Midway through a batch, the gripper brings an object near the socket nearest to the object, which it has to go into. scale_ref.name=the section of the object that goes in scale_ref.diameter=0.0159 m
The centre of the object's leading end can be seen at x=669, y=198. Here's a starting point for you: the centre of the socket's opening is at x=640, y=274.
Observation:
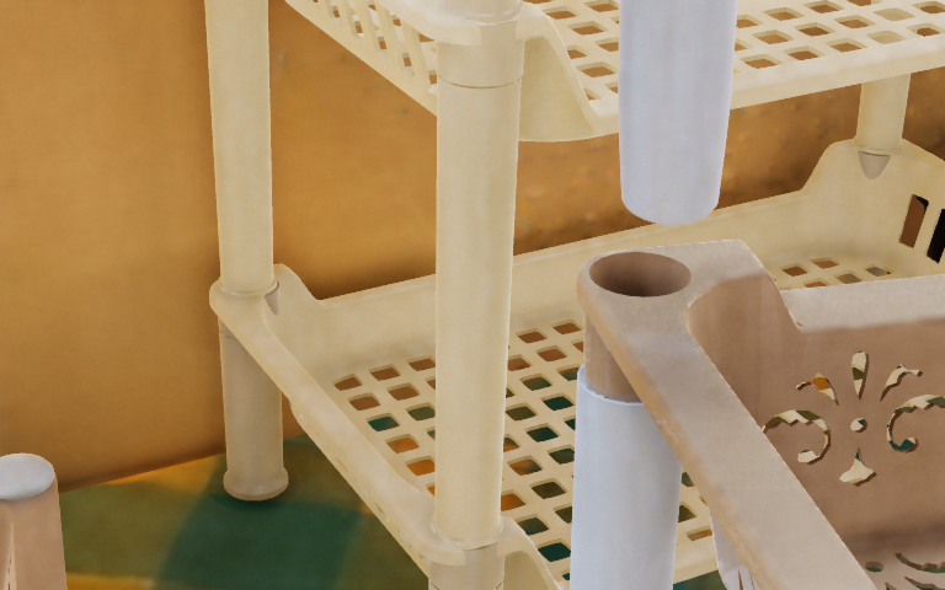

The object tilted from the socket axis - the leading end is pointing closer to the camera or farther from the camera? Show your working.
If it were straight, the object would be seen about 66° from end-on
It's seen about 56° from end-on
Its upper end leans 66 - 56 = 10° closer to the camera, so its leading end points farther from the camera
=> Farther
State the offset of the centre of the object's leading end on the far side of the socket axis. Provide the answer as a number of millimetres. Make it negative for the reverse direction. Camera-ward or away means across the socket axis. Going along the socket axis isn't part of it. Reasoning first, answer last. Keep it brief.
Leading end at x=669, y=198, socket at x=640, y=274
Gap along the axis ≈ 13.2 mm
Pushed straight in, it lands at x=664, y=273
Its miss has a component of 2.4 px farther from the camera
Scale that way ≈ 2.76 px/mm
Offset = 2.4 / 2.76 = 0.9 mm
=> +0.9
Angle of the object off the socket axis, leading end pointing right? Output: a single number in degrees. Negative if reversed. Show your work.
Leading end at x=669, y=198
30 mm back along its center line: x=677, y=28
If it were straight, that would be at x=682, y=14
The difference has a component of 4.8 px left
At about 6.8 px/mm, that's 4.8 / 6.8 = 0.7 mm
Its upper end leans asin(0.7 / 30) = 1° that way, so its leading end points right
=> +1
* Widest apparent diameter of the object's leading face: 98 px
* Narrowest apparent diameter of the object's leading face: 54 px
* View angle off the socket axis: 64°
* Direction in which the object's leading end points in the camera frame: [0.03, 0.80, 0.60]
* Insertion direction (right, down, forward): [-0.02, 0.89, 0.45]
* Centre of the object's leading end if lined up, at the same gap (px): x=645, y=199
